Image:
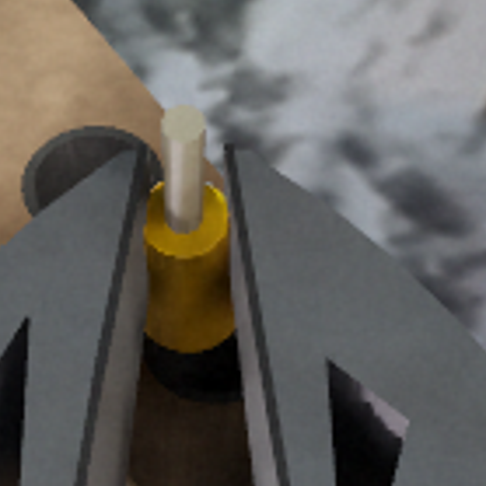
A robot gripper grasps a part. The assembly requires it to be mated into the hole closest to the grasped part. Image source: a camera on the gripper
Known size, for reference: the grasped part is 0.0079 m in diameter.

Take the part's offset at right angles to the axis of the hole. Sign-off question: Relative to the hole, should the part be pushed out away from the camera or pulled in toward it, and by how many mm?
In toward the camera, 2 mm
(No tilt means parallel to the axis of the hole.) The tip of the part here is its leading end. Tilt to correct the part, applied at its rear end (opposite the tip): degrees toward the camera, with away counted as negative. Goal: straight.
-9°
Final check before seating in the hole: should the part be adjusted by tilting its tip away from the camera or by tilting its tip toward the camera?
It should be adjusted by tilting its tip 9° toward the camera.
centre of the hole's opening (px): [216, 337]
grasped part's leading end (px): [189, 303]
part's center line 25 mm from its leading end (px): [179, 140]
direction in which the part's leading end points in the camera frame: [0.12, 0.39, 0.91]
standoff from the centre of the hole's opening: 2 mm
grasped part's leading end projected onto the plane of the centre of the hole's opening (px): [190, 320]
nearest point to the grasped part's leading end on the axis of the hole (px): [216, 320]
